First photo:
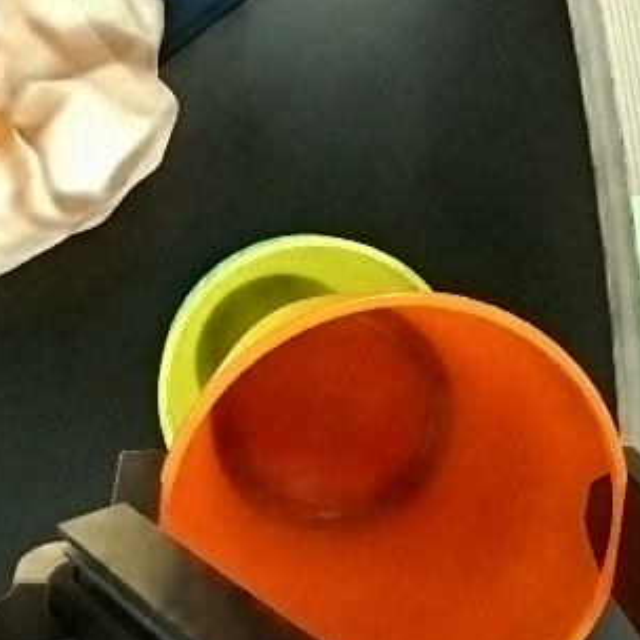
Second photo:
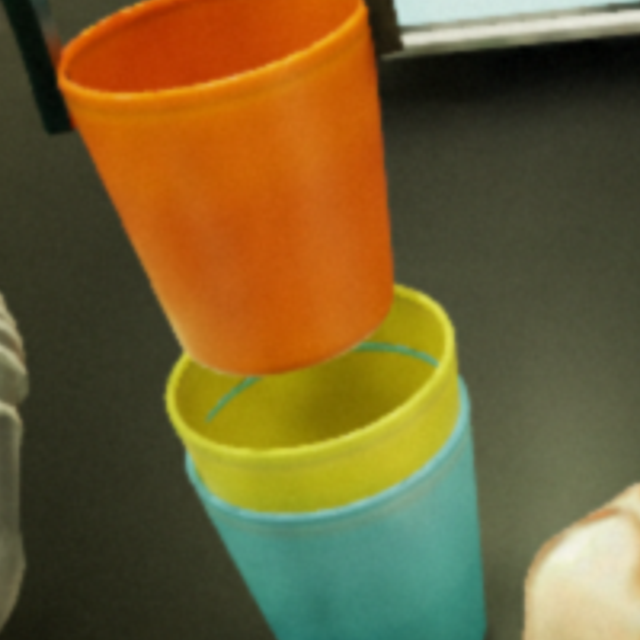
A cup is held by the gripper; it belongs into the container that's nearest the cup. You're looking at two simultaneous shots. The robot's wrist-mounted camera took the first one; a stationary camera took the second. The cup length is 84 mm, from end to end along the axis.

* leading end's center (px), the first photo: [331, 413]
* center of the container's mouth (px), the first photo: [317, 395]
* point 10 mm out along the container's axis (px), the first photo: [322, 401]
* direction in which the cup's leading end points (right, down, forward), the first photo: [-0.03, -0.20, 0.98]
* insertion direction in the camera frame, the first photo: [-0.05, -0.12, 0.99]
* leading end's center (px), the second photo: [291, 329]
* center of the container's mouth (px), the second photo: [308, 362]
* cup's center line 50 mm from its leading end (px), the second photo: [244, 155]
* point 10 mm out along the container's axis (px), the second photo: [299, 331]
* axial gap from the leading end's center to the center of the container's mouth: 9.4 mm
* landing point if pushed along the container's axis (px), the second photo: [299, 358]
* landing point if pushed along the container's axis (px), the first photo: [325, 407]
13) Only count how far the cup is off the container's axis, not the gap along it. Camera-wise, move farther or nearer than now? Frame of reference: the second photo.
Nearer
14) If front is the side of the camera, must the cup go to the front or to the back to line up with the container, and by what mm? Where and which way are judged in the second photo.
To the front, 3.0 mm.
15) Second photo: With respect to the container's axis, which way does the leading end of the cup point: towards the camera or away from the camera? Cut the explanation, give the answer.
towards
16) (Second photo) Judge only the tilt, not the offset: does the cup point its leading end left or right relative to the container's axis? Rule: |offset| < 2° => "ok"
ok
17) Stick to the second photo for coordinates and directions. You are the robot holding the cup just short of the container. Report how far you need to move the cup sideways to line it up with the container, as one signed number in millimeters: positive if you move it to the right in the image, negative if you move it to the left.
+1.9 mm
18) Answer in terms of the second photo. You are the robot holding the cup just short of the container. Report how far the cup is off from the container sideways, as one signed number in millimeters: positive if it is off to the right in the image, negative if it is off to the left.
-1.9 mm
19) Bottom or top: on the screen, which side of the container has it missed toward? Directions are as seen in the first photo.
bottom
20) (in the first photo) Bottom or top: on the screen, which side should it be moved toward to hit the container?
top
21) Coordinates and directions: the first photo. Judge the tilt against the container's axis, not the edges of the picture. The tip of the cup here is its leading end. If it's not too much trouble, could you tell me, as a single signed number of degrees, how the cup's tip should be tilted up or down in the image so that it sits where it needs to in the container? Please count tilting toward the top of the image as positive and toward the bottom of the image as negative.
-5°
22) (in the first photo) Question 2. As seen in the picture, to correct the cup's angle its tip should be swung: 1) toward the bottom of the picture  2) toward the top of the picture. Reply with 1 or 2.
1
